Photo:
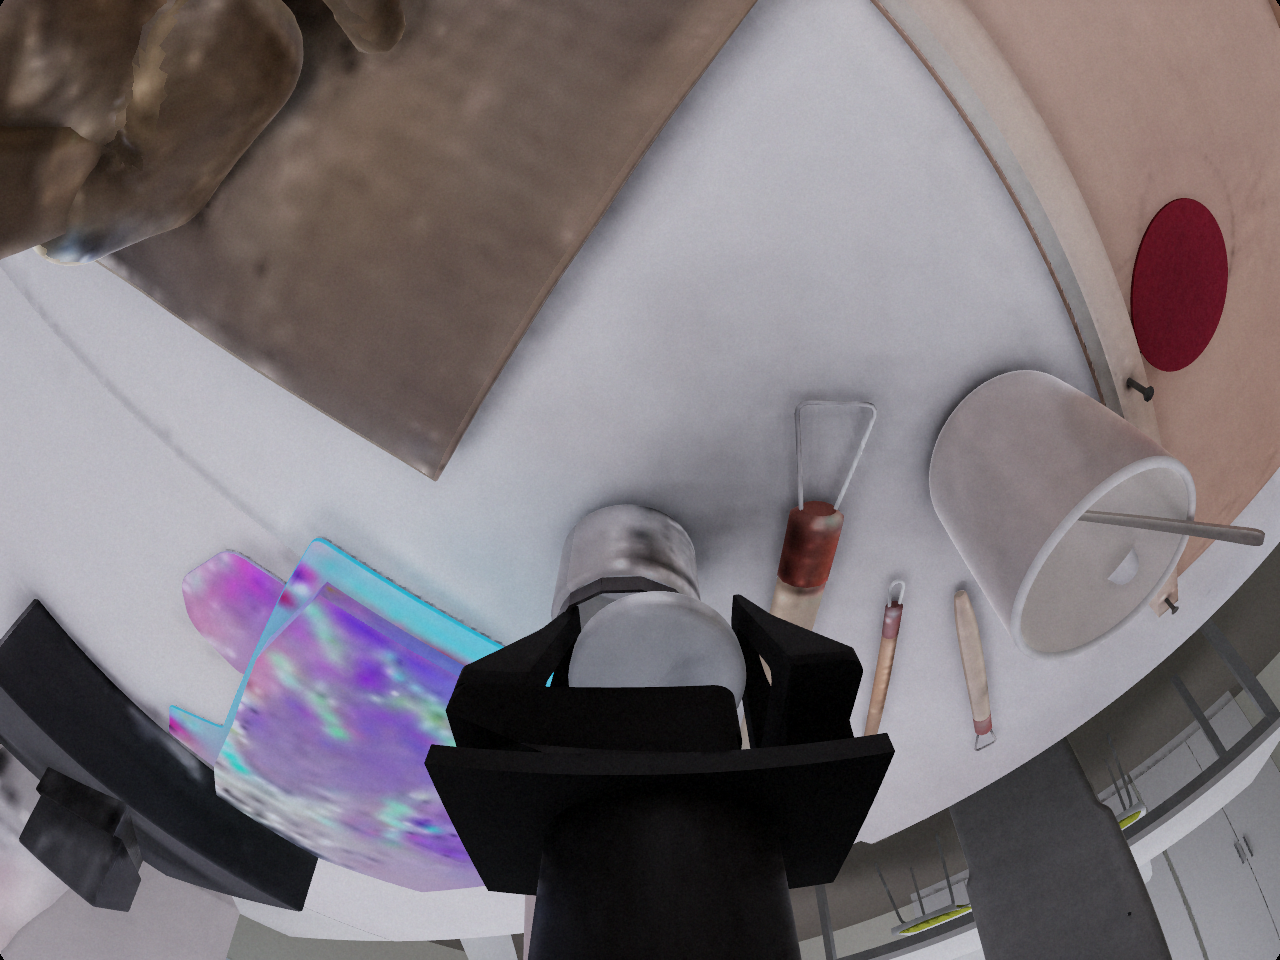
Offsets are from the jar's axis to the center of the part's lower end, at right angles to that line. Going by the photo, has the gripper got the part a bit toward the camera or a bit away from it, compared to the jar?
A bit toward the camera, 3 mm.
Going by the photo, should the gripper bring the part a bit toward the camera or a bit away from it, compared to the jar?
A bit away from the camera, 3 mm.
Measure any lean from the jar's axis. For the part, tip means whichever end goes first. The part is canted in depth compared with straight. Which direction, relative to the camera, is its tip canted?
Away from the camera
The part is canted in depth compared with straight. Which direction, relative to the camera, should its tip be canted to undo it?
Toward the camera
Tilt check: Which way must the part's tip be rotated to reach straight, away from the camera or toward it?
The tip must be rotated 22° toward the camera.
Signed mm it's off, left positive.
-11 mm
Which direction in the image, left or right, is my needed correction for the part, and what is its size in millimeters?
Left, 11 mm
